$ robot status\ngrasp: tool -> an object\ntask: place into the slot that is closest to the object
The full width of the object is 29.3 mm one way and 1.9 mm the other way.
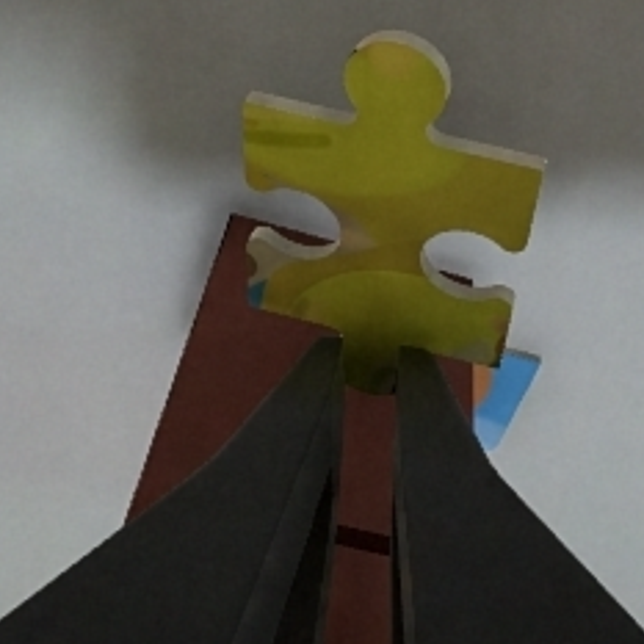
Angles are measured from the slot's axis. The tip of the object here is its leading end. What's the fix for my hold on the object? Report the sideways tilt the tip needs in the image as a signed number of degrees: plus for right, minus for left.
-11°
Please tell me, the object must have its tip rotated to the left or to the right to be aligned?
To the left.
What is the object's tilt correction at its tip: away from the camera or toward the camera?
The tip needs 9° toward the camera.
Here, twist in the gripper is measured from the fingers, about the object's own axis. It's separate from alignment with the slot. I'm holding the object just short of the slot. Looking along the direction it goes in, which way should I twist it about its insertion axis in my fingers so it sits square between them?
Counterclockwise
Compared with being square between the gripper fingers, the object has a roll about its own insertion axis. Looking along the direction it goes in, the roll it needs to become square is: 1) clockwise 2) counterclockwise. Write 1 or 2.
2
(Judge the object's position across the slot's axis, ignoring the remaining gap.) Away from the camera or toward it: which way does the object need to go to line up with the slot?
away
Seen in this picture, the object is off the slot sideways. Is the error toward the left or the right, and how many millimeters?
Toward the left, 1 mm
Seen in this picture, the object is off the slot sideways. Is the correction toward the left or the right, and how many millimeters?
Toward the right, 1 mm
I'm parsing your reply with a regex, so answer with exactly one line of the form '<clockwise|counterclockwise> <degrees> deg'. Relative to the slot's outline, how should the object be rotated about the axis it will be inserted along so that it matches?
counterclockwise 10 deg
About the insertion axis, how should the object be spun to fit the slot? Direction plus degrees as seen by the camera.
CCW 10°
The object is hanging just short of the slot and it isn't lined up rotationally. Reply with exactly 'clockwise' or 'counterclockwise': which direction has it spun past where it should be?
clockwise
